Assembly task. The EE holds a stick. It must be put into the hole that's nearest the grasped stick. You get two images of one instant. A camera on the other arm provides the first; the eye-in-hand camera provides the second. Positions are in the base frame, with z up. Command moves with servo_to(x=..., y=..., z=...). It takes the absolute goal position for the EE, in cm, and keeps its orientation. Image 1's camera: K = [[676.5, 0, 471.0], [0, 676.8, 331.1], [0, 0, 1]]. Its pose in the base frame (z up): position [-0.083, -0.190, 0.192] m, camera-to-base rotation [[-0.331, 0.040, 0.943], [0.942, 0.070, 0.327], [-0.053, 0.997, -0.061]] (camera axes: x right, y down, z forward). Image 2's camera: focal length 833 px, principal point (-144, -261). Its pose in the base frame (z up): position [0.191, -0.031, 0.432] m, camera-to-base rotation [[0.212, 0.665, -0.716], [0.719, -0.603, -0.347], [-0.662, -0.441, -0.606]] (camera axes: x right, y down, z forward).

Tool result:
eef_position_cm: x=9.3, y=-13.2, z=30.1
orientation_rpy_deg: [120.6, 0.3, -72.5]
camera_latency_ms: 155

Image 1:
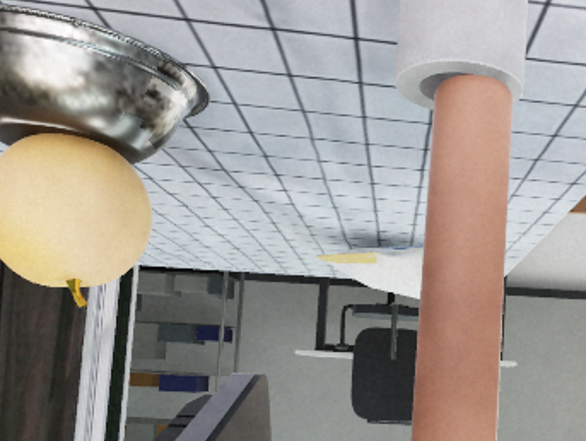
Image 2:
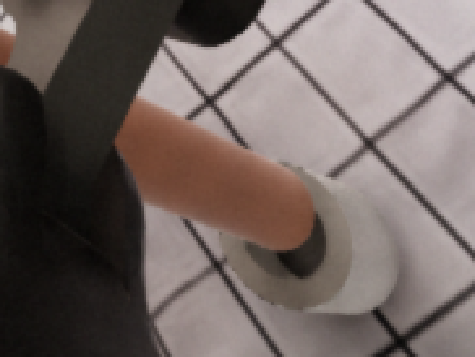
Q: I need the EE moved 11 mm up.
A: servo_to(x=9.3, y=-13.2, z=31.2)
